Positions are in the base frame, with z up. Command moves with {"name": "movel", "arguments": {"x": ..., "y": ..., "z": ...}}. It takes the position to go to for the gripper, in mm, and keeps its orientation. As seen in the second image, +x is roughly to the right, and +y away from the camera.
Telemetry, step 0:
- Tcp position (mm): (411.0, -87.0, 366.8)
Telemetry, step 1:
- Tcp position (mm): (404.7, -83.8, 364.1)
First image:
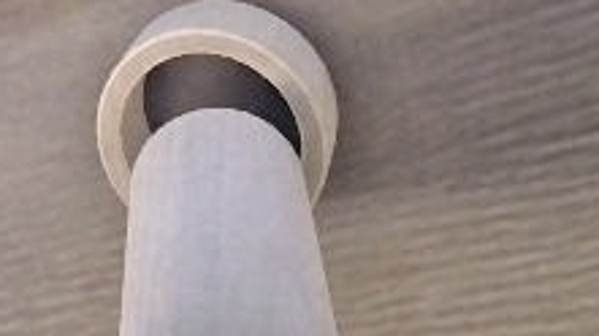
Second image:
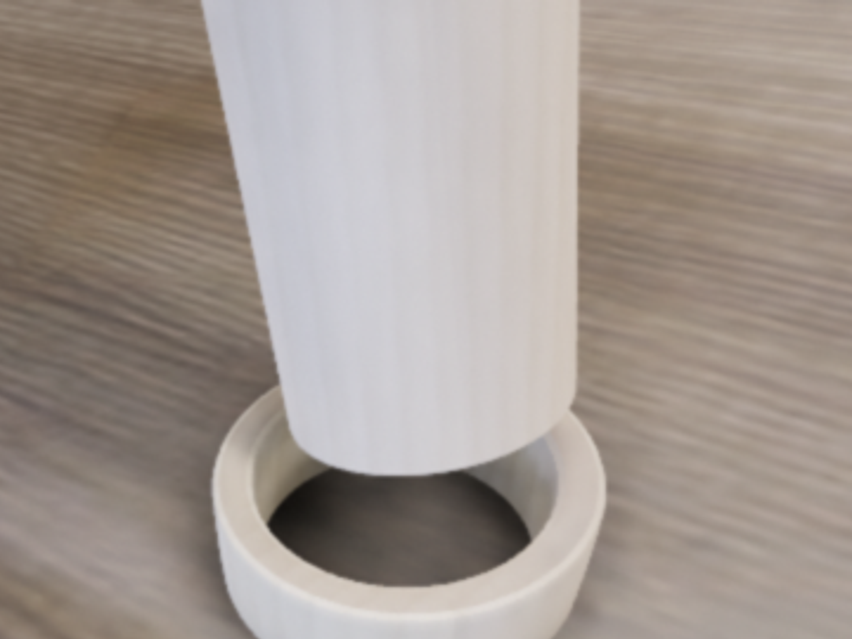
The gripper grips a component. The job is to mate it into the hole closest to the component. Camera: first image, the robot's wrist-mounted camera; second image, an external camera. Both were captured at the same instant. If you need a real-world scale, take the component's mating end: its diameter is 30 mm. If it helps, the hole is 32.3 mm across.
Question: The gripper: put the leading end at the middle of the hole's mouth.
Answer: {"name": "movel", "arguments": {"x": 402.0, "y": -89.4, "z": 358.8}}
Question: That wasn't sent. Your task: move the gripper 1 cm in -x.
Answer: {"name": "movel", "arguments": {"x": 394.7, "y": -83.8, "z": 364.1}}
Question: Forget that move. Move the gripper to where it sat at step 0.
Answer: {"name": "movel", "arguments": {"x": 411.0, "y": -87.0, "z": 366.8}}
